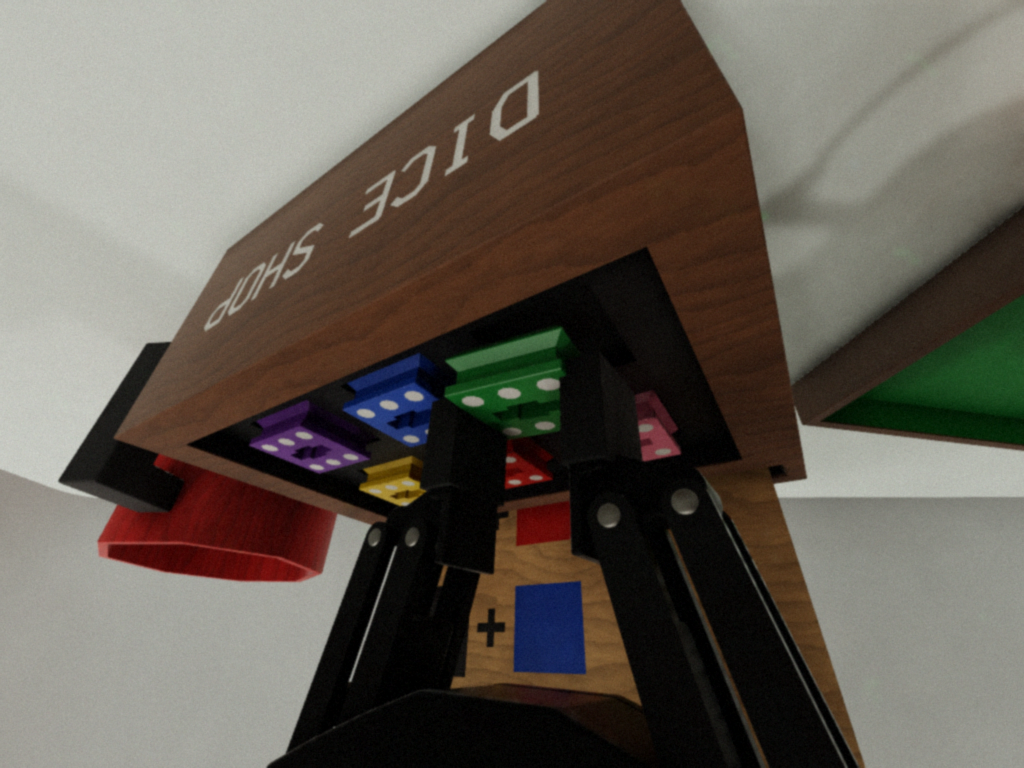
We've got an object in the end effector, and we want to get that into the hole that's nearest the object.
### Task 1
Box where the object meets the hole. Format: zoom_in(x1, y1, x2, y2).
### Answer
zoom_in(320, 110, 690, 480)
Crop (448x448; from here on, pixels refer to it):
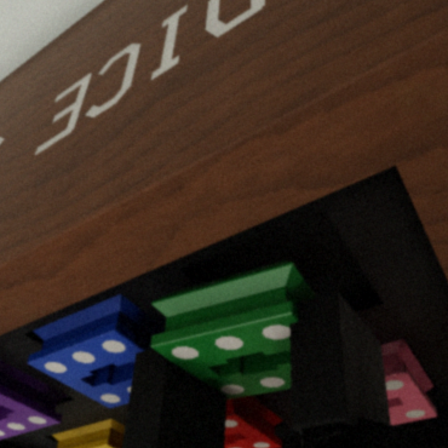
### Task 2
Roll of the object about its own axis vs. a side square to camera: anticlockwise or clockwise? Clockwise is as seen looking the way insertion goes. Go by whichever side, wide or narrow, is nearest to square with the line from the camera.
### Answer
Anticlockwise
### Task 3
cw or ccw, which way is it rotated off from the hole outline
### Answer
cw
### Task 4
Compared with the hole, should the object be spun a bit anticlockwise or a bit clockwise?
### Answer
anticlockwise
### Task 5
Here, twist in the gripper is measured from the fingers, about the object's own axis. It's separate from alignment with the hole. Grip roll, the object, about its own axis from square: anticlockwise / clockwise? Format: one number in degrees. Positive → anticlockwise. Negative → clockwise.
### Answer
-5.3
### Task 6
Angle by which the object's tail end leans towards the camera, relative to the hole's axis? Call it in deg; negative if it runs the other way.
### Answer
-4.2
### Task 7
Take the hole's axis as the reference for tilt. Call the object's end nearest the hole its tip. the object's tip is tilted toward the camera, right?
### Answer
yes
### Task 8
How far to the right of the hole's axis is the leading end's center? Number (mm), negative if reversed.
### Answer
-6
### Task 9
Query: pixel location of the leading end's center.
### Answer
x=253, y=309
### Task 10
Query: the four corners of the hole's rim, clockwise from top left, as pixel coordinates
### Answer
x=178, y=269, x=323, y=208, x=384, y=303, x=257, y=343
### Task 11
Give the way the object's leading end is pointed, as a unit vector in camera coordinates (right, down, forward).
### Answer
[0.04, -0.87, 0.49]
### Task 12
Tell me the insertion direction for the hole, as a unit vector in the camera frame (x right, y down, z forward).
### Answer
[0.03, -0.83, 0.56]
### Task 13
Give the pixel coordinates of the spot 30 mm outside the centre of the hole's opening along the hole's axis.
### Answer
x=290, y=440
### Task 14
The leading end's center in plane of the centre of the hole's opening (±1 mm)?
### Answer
No
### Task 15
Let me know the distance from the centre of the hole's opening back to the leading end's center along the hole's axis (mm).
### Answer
5 mm
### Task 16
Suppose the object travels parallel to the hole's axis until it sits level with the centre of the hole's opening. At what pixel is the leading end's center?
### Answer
x=253, y=288
